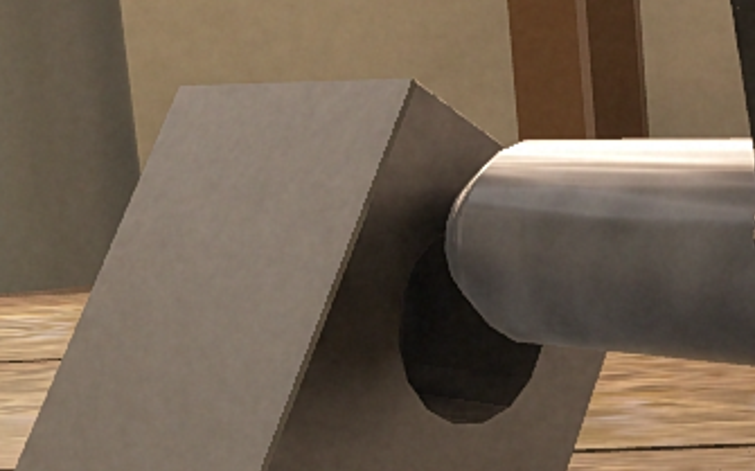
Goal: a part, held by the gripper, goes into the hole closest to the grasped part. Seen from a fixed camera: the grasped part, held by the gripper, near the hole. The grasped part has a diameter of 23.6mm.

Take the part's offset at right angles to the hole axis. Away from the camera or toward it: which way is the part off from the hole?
toward
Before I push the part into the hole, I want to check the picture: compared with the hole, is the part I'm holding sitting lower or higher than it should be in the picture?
higher
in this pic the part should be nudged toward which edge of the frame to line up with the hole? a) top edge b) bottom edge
b
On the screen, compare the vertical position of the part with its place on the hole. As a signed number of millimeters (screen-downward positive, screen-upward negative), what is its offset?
-10.3 mm
